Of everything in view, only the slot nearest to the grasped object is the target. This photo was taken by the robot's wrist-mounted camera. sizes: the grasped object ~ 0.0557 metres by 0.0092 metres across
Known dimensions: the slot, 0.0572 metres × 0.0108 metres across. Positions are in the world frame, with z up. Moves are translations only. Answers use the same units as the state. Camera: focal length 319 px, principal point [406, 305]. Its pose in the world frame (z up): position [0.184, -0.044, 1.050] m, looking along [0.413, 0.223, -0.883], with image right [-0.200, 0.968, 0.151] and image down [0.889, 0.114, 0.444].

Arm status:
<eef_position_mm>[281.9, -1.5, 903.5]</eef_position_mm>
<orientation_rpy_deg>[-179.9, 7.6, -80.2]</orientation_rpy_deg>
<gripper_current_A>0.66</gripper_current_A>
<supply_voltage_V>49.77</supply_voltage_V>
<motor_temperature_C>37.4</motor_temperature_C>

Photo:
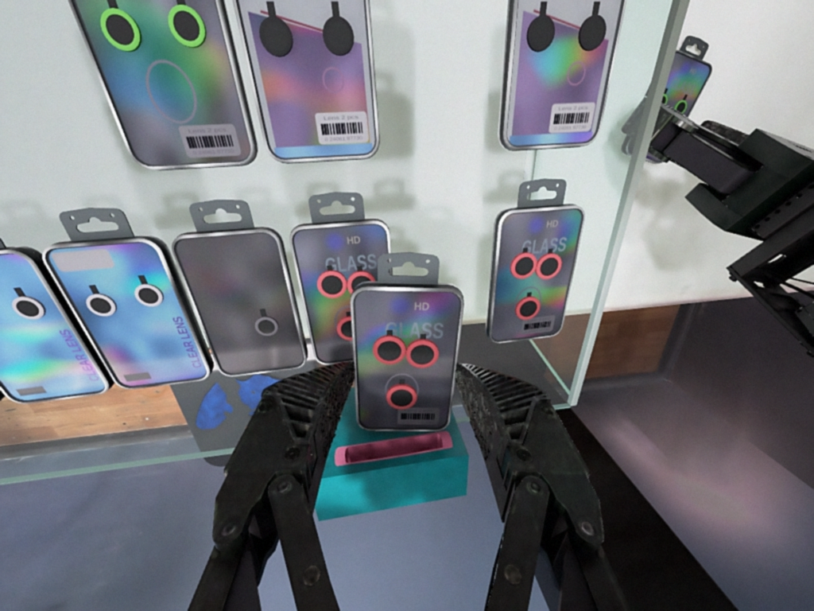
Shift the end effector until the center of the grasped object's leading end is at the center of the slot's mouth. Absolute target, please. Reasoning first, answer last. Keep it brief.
Now at [281.9, -1.5, 903.5]
Move by [6.9, -5.3, 9.6]
x: 281.9 + 6.9 = 288.8
y: -1.5 - 5.3 = -6.8
z: 903.5 + 9.6 = 913.1
So: [288.8, -6.8, 913.1]
